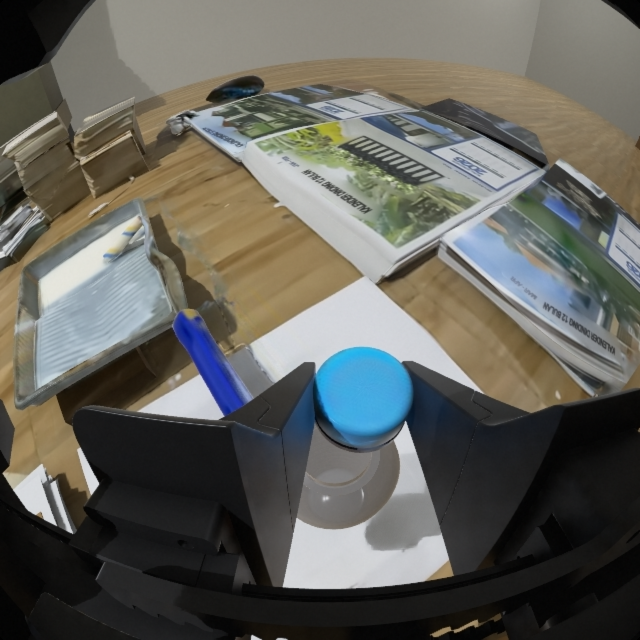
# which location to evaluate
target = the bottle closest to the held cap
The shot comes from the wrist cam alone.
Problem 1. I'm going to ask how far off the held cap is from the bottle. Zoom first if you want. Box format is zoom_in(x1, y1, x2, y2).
zoom_in(230, 330, 450, 550)
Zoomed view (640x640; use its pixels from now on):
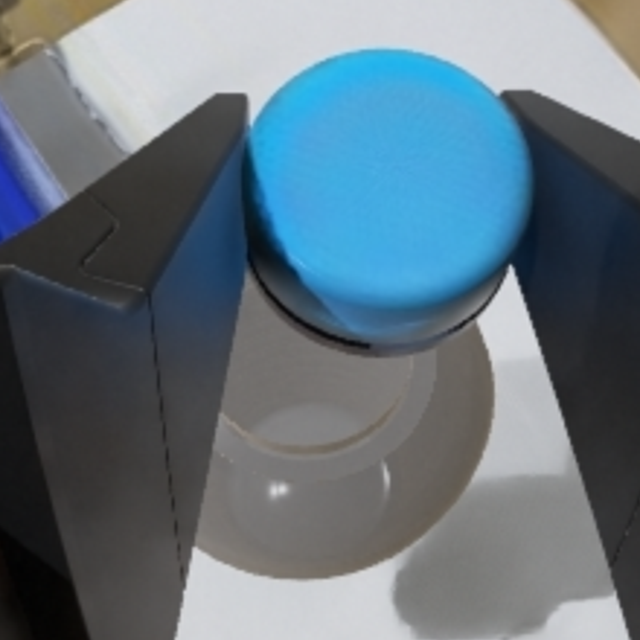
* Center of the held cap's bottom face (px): [376, 229]
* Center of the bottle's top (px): [304, 338]
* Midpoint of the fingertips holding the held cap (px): [356, 134]
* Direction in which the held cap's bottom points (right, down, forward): [0.00, 0.66, 0.75]
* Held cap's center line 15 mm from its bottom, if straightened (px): [391, 185]
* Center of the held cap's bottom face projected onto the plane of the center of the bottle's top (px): [372, 241]
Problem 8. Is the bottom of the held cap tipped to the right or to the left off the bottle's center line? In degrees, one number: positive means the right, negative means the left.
-1
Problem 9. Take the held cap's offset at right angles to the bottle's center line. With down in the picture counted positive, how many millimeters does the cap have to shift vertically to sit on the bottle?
12 mm
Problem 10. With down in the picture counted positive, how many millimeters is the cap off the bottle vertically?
-12 mm
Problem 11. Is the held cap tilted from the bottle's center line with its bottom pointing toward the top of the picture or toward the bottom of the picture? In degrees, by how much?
Down, 7 deg
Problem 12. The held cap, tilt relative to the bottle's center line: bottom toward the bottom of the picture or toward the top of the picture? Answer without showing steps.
Down
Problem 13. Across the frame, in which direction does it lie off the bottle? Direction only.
right
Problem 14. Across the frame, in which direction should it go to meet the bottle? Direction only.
left
